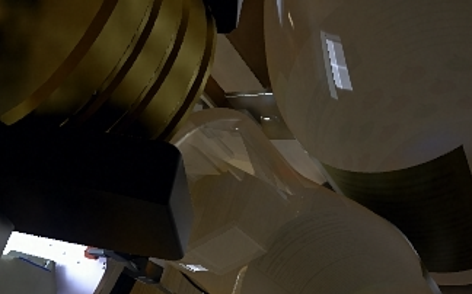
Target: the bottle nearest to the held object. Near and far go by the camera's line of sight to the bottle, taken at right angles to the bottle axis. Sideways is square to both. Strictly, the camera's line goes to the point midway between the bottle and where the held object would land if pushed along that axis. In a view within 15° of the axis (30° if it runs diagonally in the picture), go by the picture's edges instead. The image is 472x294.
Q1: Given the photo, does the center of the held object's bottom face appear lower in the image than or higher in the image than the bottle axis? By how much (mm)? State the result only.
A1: higher, 3.7 mm

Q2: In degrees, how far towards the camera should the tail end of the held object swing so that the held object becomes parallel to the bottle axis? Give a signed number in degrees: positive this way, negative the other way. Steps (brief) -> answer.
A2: If it were straight, the held object would be seen about 54° from end-on
It's seen about 59° from end-on
Its tail end leans 59 - 54 = 5° away from the camera, so its leading end points towards the camera
Answer: 5

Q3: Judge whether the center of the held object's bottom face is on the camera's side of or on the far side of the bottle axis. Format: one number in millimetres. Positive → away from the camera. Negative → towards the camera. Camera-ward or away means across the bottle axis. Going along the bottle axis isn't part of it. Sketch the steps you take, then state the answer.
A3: Leading end at (122, 91), bottle at (191, 181)
Gap along the axis ≈ 28.0 mm
Pushed straight on, it lands at (213, 174)
Its miss has a component of 12.2 px towards the camera
Scale that way ≈ 3.84 px/mm
Offset = 12.2 / 3.84 = 3.2 mm
Answer: -3.2
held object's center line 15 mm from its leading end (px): (47, 25)
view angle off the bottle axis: 43°
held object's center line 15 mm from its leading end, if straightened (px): (51, 27)
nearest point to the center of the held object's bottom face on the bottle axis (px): (98, 103)
